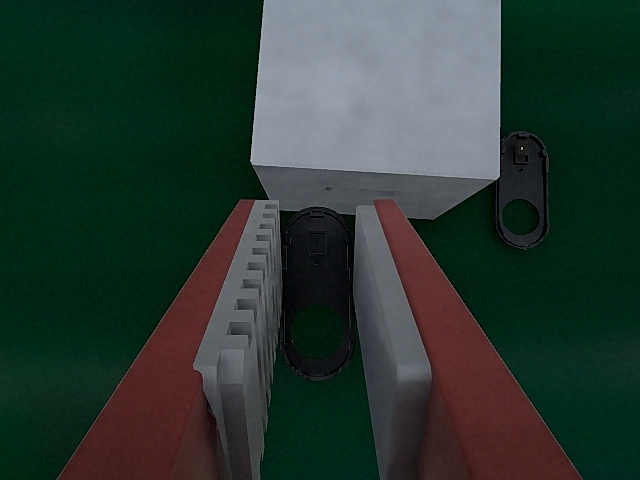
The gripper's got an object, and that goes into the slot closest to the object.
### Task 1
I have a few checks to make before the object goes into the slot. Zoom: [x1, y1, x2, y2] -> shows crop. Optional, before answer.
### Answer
[110, 20, 490, 400]
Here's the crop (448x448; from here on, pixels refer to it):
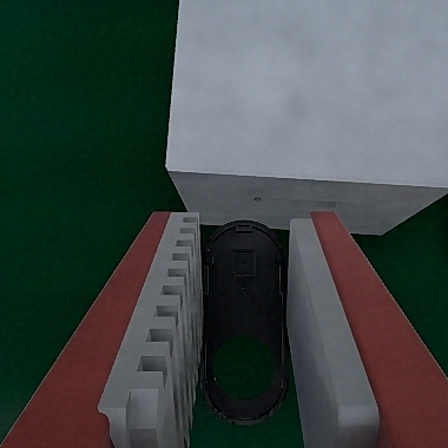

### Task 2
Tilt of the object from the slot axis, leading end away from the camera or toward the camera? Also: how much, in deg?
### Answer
toward, 1.6°

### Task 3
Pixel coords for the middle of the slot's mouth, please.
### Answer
(294, 203)

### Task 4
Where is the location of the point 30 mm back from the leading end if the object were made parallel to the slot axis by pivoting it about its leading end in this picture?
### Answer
(232, 408)

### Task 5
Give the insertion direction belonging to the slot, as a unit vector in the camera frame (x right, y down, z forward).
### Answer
[0.06, -0.99, 0.13]

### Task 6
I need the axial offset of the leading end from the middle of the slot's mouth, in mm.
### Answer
5 mm

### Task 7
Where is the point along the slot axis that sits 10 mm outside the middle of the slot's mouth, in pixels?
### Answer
(291, 257)

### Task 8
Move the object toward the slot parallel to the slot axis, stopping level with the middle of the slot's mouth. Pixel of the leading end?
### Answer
(245, 188)

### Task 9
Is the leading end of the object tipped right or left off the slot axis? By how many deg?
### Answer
left, 3.6°

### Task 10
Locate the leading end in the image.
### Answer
(243, 219)

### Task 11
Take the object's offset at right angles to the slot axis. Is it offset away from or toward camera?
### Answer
Toward

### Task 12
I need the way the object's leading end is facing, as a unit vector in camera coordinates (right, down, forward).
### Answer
[0.00, -0.99, 0.10]

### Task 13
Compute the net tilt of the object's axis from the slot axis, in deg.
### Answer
3.9°
